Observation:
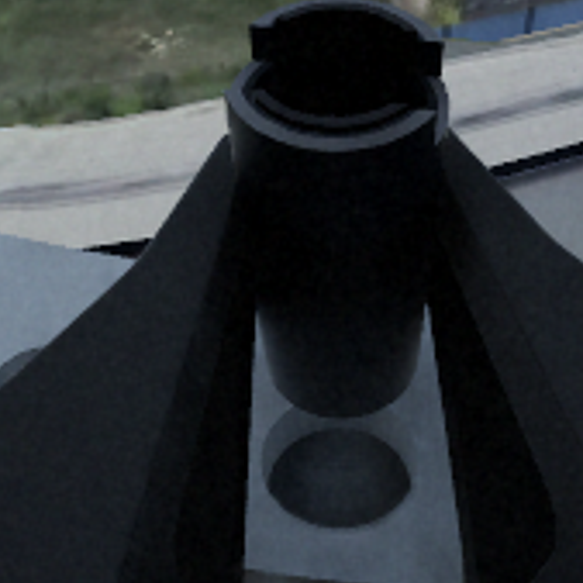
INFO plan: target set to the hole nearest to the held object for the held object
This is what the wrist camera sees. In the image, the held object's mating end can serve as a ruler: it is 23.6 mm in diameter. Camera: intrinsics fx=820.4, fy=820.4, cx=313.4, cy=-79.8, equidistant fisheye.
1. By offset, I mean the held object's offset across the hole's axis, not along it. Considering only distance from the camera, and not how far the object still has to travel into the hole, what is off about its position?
It is too far from the camera
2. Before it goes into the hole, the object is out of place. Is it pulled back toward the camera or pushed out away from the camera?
Pushed out
